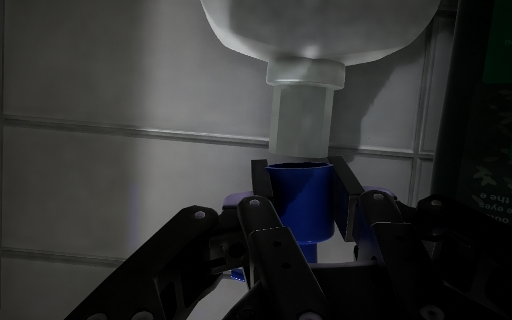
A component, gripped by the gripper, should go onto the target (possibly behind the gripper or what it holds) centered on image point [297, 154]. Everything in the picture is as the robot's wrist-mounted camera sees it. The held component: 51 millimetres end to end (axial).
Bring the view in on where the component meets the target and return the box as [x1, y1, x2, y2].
[240, 130, 390, 280]
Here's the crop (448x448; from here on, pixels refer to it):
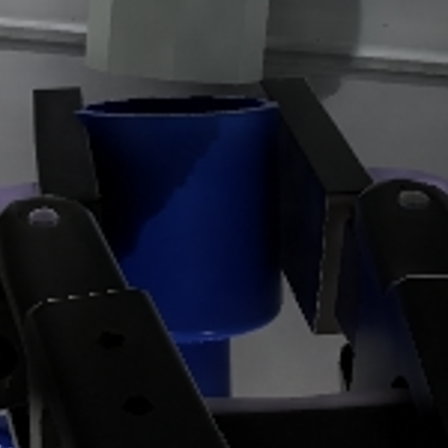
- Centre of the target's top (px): (172, 73)

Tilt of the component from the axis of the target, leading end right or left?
Left

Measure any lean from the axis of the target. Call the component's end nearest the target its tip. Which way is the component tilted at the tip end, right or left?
Left

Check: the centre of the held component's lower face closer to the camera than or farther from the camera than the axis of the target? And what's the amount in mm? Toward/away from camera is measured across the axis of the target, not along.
Can't tell exactly from this view: somewhere between 15.0 mm closer and 9.0 mm farther. I'd look again from closer, or from another side.
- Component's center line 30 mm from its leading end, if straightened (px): (155, 305)
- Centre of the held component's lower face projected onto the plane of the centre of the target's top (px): (177, 72)
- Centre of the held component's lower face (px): (174, 104)
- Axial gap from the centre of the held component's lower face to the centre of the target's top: 4.7 mm
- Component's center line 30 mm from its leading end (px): (181, 307)
